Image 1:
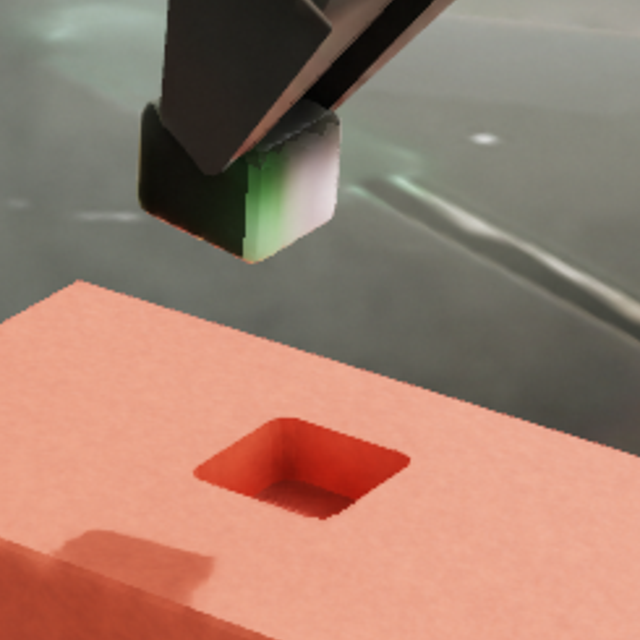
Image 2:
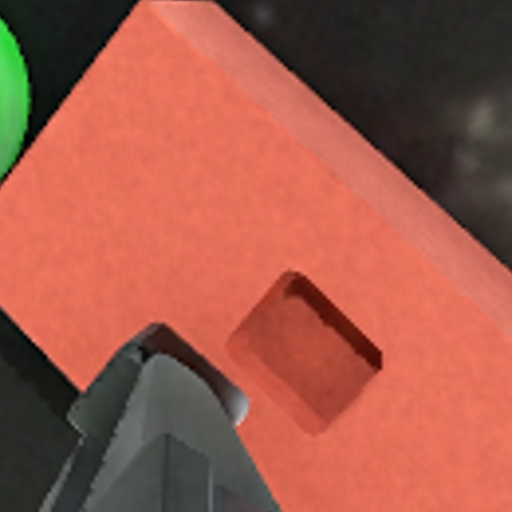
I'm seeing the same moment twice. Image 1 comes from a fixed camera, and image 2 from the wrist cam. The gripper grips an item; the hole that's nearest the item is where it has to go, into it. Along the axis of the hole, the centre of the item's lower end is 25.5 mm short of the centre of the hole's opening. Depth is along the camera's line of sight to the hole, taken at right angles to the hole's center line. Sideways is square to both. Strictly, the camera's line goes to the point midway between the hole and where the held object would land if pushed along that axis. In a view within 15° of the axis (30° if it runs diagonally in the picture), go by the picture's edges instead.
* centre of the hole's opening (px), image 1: (302, 466)
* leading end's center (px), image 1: (235, 217)
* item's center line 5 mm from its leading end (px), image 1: (238, 167)
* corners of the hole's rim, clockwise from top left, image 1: (183, 474), (281, 413), (419, 458), (324, 523)
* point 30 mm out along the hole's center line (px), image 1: (283, 160)
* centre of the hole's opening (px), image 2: (302, 352)
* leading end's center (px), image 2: (176, 394)
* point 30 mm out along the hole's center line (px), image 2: (197, 393)
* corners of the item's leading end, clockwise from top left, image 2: (160, 312), (259, 400), (193, 476), (97, 389)
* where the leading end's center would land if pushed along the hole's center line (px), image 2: (267, 360)
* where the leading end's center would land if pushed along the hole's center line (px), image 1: (253, 476)

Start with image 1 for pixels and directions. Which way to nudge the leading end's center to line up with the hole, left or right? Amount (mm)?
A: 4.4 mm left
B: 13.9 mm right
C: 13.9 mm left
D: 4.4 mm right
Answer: D

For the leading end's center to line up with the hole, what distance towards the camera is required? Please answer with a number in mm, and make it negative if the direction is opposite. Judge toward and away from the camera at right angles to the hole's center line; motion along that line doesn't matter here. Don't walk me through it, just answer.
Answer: -1.2

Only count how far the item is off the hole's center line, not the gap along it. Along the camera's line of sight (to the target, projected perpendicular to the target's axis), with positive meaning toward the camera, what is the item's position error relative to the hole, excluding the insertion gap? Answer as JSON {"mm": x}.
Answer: {"mm": 1.2}

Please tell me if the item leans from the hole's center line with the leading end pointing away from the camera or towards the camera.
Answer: away

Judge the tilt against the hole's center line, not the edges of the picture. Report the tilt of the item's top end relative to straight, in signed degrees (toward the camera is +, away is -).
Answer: +7°

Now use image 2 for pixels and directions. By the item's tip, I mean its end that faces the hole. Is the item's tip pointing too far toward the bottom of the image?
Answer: No

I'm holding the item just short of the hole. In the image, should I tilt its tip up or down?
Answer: Down

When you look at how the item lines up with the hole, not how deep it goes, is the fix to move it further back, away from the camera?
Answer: No

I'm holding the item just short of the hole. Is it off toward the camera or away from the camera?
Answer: It's off away from the camera.
